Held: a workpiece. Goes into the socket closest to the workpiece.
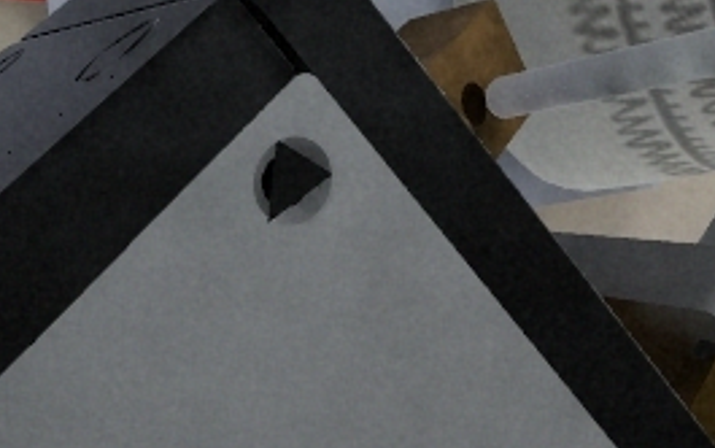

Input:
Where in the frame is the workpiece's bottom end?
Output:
x=497, y=98
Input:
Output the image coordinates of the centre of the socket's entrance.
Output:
x=474, y=103
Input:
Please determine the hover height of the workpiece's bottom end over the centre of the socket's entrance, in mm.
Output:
3.1 mm
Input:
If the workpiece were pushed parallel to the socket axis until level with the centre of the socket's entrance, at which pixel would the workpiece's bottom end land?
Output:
x=484, y=101
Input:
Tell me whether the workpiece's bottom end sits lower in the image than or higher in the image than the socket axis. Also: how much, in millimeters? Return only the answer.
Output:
0.0 mm
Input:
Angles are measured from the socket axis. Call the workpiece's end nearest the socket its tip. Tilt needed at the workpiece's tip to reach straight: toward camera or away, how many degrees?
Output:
Toward, 13°
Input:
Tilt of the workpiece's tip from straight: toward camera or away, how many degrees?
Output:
Away, 13°
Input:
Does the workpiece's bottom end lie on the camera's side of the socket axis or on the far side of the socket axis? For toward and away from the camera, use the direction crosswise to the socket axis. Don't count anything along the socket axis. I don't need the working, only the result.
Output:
Far side
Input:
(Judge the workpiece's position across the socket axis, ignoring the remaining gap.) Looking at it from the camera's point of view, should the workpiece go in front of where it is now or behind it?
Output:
front
